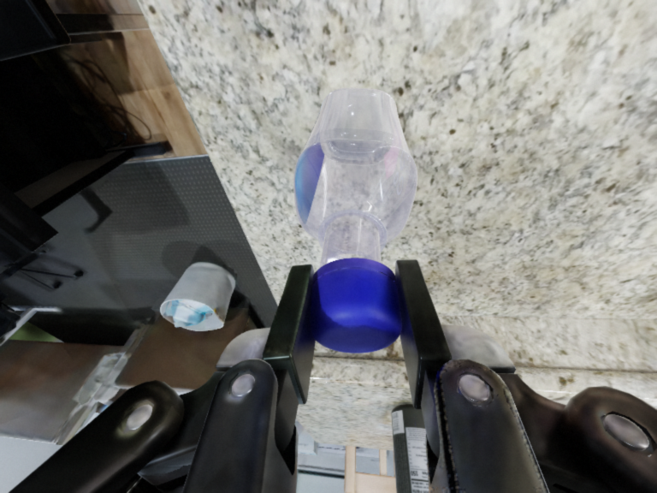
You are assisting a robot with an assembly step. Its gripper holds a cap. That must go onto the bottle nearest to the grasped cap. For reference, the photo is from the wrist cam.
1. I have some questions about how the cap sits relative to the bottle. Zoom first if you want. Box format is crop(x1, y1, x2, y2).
crop(260, 190, 450, 380)
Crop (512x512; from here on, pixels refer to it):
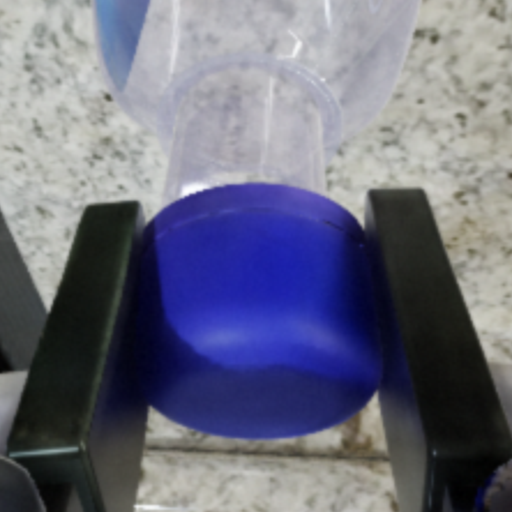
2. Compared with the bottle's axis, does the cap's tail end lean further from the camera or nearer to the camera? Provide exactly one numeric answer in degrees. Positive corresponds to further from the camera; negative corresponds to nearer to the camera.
4
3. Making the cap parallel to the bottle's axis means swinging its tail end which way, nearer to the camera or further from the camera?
nearer
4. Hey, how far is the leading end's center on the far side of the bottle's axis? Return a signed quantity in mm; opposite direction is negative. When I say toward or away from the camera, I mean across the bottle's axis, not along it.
-4.9
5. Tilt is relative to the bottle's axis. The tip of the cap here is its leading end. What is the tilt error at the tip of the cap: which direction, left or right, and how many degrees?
Left, 4°
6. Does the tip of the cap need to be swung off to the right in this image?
Yes.
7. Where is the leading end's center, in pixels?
(251, 254)
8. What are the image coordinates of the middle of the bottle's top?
(242, 222)
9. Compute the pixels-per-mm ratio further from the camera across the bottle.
4.4
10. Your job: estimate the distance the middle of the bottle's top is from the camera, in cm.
10.2 cm
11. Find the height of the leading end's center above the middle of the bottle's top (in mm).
9.7
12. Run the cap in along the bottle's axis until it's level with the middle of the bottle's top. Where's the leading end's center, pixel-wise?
(253, 201)
